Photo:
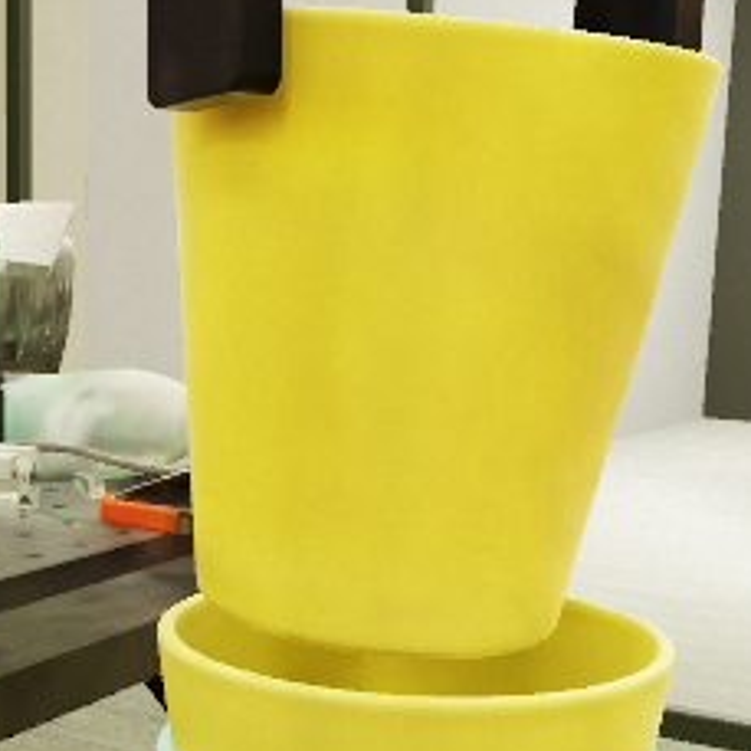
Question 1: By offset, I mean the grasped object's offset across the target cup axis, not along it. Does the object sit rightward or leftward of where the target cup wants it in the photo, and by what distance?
Leftward, 6.1 mm
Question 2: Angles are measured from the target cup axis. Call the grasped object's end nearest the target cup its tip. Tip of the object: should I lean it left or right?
Right.
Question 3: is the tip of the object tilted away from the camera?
yes
